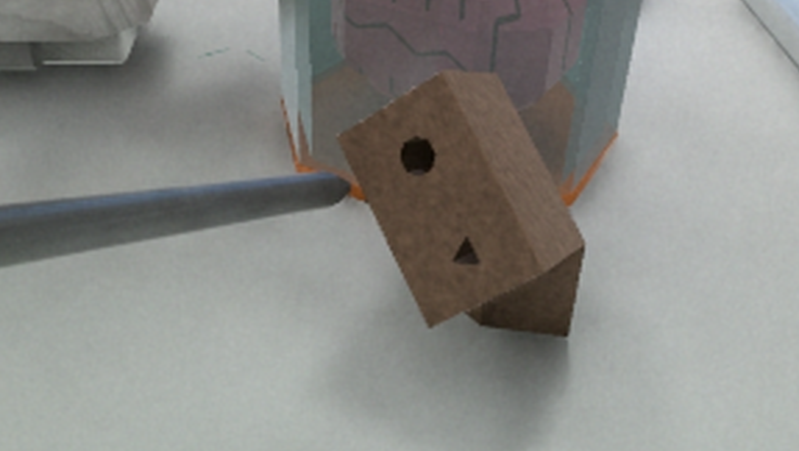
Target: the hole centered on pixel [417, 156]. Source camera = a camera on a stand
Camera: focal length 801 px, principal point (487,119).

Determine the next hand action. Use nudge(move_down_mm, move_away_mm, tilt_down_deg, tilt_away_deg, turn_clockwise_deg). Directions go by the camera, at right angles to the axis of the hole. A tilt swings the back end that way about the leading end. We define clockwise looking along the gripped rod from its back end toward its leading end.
nudge(-3.1, -10.5, 2, 2, 0)

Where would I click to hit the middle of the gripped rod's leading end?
(347,186)

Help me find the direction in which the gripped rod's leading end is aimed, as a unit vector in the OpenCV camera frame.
[0.34, 0.00, 0.94]

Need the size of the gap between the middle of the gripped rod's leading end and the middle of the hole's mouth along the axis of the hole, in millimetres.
9 mm

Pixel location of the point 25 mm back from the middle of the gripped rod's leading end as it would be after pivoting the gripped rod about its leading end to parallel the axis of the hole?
(259,205)

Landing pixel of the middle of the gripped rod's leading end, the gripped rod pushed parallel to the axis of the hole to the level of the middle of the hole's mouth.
(371,181)
